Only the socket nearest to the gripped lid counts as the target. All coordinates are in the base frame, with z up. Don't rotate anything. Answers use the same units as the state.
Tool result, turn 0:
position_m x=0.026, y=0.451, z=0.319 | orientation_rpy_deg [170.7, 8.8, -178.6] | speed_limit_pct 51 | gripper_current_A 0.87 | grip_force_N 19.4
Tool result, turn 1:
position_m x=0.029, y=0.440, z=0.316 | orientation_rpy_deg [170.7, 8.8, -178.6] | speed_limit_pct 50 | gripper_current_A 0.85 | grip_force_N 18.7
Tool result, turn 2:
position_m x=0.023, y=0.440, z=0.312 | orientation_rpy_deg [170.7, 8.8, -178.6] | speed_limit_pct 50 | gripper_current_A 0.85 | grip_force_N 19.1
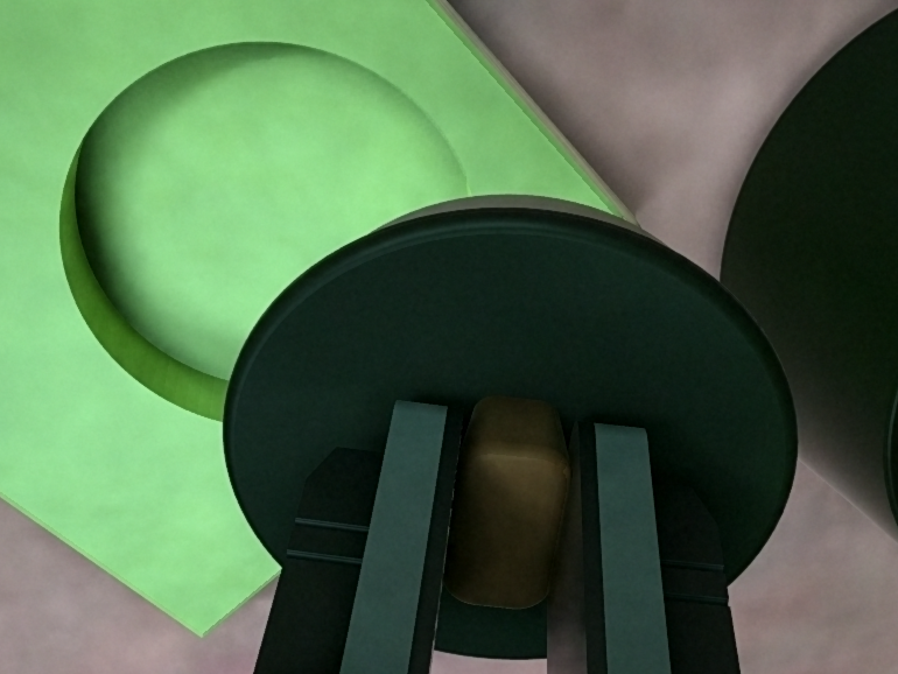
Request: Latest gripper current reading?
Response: 0.85 A
